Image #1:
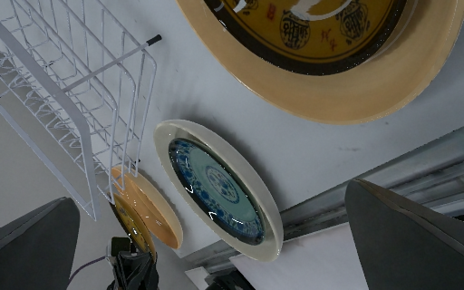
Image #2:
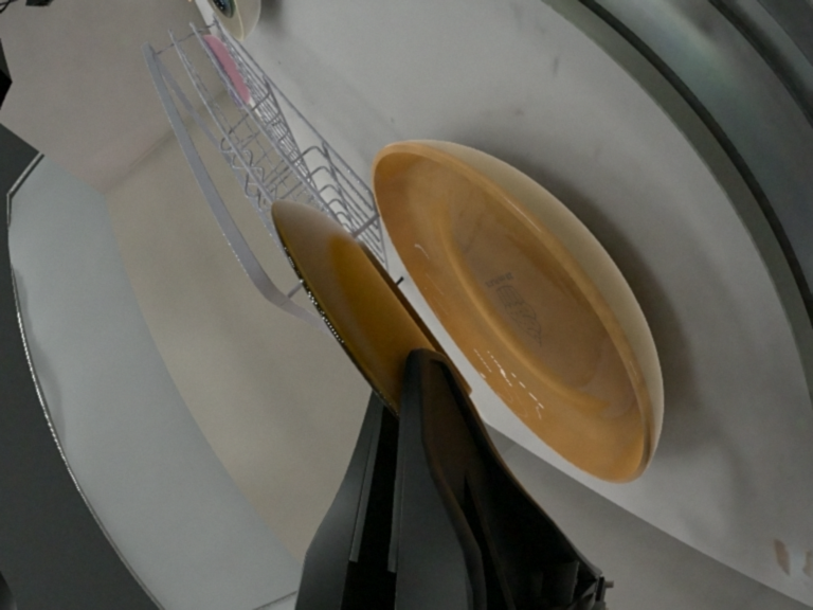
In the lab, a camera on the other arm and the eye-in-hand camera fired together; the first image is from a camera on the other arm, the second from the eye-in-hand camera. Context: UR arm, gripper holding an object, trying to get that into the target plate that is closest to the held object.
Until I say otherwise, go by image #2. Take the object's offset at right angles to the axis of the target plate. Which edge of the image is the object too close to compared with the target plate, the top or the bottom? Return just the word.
top
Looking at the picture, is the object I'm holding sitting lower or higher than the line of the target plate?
higher
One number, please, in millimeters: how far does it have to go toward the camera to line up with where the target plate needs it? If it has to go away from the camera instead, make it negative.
-15 mm
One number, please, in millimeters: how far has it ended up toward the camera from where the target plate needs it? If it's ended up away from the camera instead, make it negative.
+15 mm
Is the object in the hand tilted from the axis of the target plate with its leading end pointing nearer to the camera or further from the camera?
nearer
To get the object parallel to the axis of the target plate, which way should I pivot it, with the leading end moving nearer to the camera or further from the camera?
further
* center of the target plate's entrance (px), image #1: (143, 209)
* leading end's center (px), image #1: (139, 221)
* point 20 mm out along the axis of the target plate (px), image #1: (134, 216)
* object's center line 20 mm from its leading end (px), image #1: (129, 228)
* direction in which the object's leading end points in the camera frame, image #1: [0.76, -0.49, 0.42]
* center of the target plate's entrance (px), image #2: (487, 331)
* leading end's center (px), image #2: (417, 315)
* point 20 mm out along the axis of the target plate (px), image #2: (455, 356)
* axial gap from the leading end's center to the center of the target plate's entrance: 25 mm
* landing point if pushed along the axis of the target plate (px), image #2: (460, 283)
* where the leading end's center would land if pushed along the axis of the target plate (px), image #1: (149, 212)
